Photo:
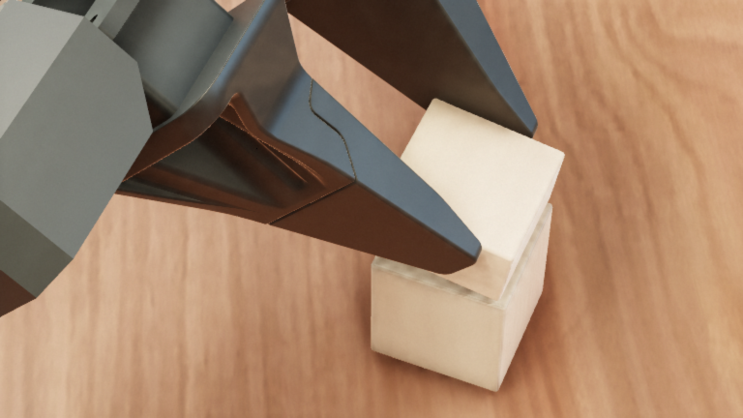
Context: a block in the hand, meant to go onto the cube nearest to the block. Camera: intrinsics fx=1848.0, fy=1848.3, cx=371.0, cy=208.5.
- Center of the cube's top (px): [462, 232]
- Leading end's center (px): [459, 220]
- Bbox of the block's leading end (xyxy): [365, 141, 550, 304]
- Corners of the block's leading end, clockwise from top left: [422, 141], [550, 196], [498, 304], [365, 245]
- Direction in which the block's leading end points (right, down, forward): [-0.12, 0.57, 0.81]
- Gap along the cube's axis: 4.1 mm
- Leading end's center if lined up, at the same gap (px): [462, 220]
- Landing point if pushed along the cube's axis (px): [459, 233]
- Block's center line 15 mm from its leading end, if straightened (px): [461, 171]

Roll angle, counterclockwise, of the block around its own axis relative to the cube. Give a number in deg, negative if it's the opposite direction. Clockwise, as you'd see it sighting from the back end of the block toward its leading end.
-1.1

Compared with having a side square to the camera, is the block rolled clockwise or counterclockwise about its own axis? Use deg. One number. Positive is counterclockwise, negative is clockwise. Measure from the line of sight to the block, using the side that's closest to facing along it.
-9.5

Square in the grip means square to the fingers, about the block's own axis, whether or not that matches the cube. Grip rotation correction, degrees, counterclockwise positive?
+1.7°

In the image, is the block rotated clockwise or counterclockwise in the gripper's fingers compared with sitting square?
clockwise

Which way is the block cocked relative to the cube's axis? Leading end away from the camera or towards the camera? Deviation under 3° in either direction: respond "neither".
Away

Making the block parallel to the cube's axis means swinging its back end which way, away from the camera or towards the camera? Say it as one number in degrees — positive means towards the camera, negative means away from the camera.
-3.7
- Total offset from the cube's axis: 0.6 mm
